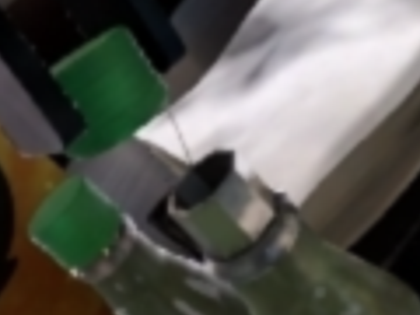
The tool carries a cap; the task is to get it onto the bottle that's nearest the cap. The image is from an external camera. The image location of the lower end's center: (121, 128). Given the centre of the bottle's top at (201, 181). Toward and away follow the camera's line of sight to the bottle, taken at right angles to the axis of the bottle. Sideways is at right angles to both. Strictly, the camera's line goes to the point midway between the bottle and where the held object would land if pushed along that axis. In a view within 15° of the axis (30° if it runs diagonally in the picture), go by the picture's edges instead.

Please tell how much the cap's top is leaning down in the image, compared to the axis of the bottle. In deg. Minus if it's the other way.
-12
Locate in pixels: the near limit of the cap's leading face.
(131, 138)
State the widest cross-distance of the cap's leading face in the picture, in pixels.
119 px
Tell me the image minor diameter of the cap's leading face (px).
25 px
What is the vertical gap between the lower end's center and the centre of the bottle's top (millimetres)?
21.4 mm
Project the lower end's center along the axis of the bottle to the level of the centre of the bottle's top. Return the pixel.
(186, 193)
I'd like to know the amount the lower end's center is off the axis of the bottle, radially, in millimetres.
4.3 mm
